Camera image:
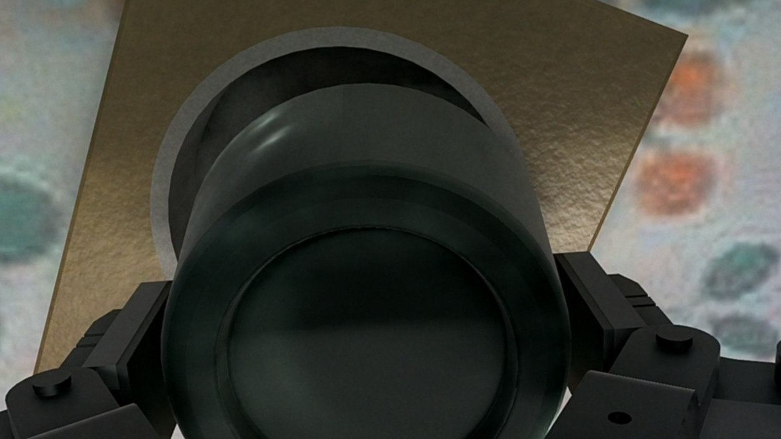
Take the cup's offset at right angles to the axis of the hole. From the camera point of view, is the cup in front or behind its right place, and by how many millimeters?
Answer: Behind, 5 mm
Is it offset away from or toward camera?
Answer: Away
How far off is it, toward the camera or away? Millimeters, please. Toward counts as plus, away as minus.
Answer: -5 mm
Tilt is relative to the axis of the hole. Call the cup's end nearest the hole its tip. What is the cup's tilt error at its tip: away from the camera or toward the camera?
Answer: The tip is off by 2° away from the camera.
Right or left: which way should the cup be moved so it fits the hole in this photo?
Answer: left
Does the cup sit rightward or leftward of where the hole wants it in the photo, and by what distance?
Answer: Rightward, 6 mm
